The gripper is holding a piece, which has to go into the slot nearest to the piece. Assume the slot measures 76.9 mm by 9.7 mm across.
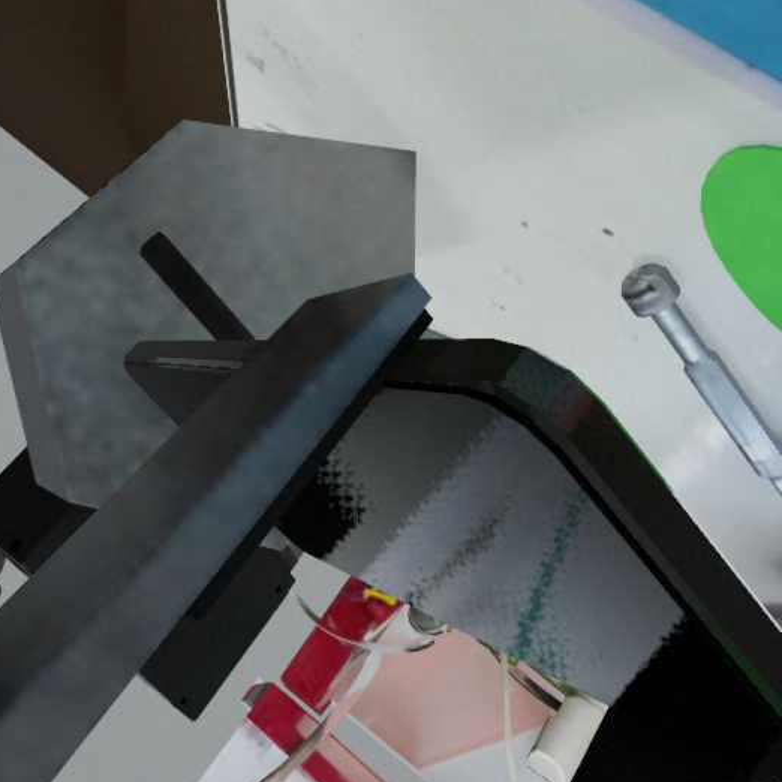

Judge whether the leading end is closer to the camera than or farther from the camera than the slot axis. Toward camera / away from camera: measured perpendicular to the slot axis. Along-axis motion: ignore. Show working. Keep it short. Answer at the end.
Leading end at (218, 448), slot at (233, 336)
Gap along the axis ≈ 22.1 mm
Pushed straight in, it lands at (191, 443)
Its miss has a component of 39.5 px closer to the camera
Scale that way ≈ 3.18 px/mm
Offset = 39.5 / 3.18 = 12.4 mm
Answer: closer
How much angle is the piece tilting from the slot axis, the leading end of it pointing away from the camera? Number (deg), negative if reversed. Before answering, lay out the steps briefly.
If it were straight, the piece would be seen about 21° from end-on
It's seen about 20° from end-on
Its tail end leans 21 - 20 = 1° closer to the camera, so its leading end points farther from the camera
Answer: 1
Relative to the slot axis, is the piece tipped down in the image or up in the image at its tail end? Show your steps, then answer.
Leading end at (218, 448)
50 mm back along its center line: (293, 472)
If it were straight, that would be at (298, 462)
The difference has a component of 9.5 px down in the image
At about 4.6 px/mm, that's 9.5 / 4.6 = 2.1 mm
Its tail end leans asin(2.1 / 50) = 2° that way, so its leading end points up in the image
Answer: down
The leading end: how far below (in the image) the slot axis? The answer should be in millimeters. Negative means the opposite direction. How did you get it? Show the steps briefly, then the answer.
Leading end at (218, 448), slot at (233, 336)
Gap along the axis ≈ 22.1 mm
Pushed straight in, it lands at (191, 443)
Its miss has a component of 107.4 px down in the image
Scale that way ≈ 3.39 px/mm
Offset = 107.4 / 3.39 = 31.7 mm
Answer: 31.7
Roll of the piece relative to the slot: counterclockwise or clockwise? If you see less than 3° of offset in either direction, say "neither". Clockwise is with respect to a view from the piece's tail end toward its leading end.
neither
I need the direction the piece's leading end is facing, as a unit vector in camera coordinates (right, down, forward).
[-0.42, 0.03, 0.91]
